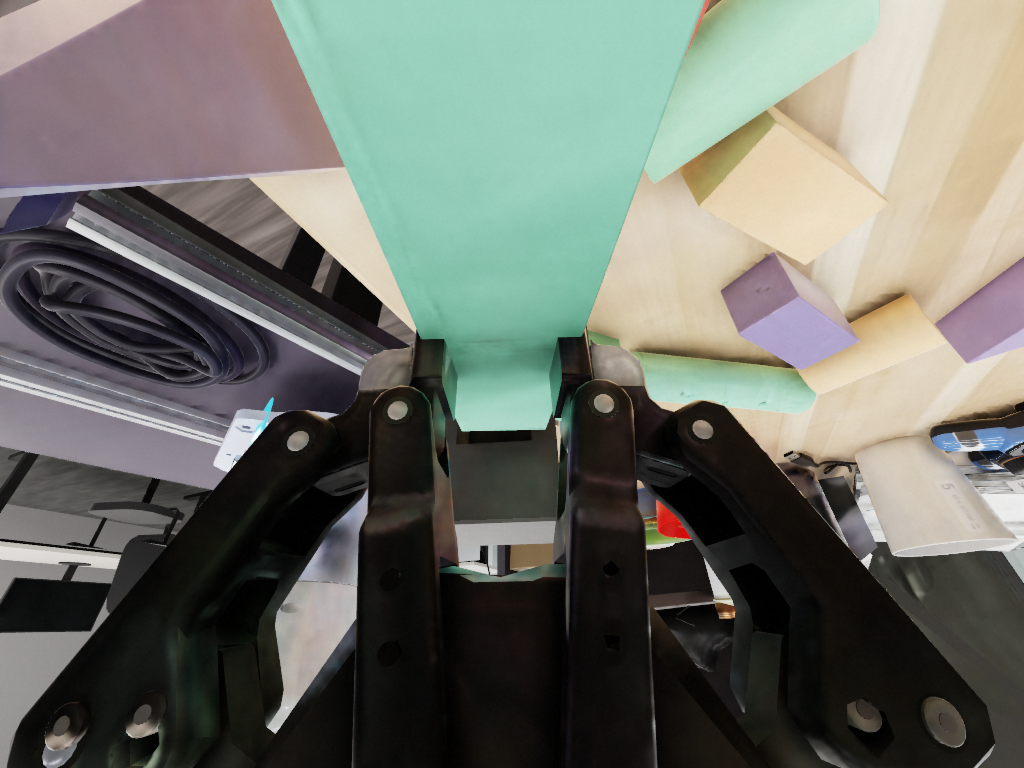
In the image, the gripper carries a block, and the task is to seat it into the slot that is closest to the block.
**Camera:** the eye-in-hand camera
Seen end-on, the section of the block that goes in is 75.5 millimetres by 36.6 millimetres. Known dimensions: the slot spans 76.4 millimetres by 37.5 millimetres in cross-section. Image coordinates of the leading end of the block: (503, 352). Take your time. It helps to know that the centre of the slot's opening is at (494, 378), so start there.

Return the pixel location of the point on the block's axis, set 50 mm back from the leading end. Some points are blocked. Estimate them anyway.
(501, 289)
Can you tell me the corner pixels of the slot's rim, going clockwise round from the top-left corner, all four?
(464, 327), (526, 323), (531, 440), (455, 444)
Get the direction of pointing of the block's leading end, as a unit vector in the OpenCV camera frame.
[-0.01, 0.36, 0.93]
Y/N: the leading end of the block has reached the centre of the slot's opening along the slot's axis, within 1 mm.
no
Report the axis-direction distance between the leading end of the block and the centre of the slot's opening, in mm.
31 mm
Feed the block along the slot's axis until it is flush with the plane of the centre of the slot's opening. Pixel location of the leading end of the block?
(509, 387)
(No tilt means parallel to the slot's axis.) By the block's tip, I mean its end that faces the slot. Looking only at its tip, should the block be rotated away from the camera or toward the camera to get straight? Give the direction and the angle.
Toward the camera, 13°
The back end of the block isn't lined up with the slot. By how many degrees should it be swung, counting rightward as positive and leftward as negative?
-4°
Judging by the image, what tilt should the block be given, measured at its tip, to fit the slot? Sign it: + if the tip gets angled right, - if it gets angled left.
4°
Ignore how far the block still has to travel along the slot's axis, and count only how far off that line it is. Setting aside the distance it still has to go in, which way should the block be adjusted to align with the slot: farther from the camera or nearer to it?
Farther
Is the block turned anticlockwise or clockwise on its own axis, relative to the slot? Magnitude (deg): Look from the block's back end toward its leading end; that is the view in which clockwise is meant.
0 degrees
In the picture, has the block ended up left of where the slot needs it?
No
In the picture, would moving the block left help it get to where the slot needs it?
Yes
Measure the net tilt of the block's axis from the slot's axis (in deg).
14 degrees
